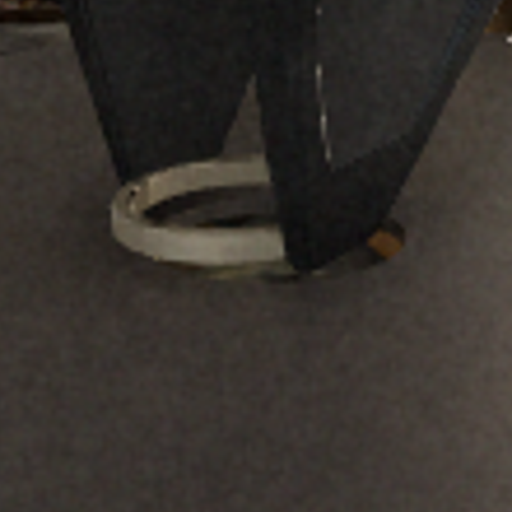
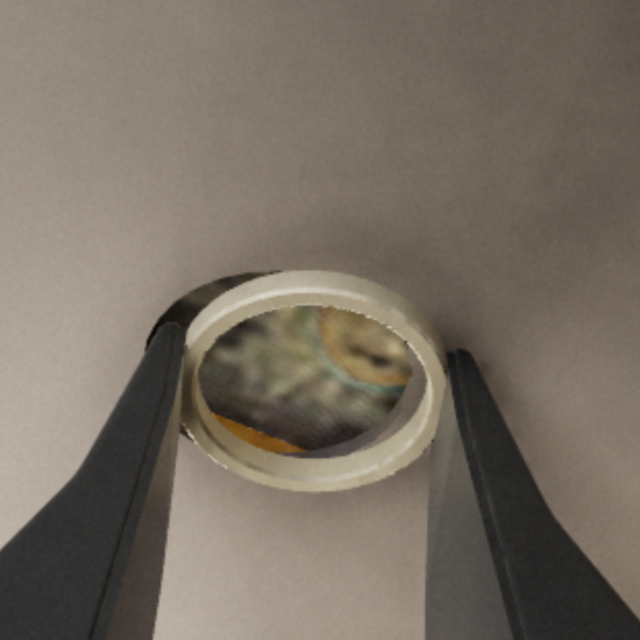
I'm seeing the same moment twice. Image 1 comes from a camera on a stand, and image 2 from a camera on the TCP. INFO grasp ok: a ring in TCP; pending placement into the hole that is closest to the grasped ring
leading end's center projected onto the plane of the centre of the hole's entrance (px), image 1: x=242, y=231
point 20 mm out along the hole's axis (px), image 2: x=265, y=515
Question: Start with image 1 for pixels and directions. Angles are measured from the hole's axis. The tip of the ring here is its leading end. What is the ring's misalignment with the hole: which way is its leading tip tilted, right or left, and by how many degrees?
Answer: Right, 2 degrees
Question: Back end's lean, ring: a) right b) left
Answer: b
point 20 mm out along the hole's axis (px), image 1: x=273, y=67
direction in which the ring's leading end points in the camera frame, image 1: [-0.01, 0.90, 0.43]
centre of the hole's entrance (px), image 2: x=277, y=374
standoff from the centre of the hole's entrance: 0.2 cm
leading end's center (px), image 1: x=241, y=217
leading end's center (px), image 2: x=312, y=376
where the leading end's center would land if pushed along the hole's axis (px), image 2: x=313, y=365
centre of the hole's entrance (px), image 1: x=275, y=235
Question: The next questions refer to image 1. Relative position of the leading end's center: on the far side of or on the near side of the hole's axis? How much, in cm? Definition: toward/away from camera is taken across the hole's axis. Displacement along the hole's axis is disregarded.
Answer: 0.2 cm to the far side
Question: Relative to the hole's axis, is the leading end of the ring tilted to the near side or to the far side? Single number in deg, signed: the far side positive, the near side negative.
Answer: +1
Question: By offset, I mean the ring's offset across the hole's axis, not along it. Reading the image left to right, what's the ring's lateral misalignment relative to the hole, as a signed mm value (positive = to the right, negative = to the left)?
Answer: -4 mm
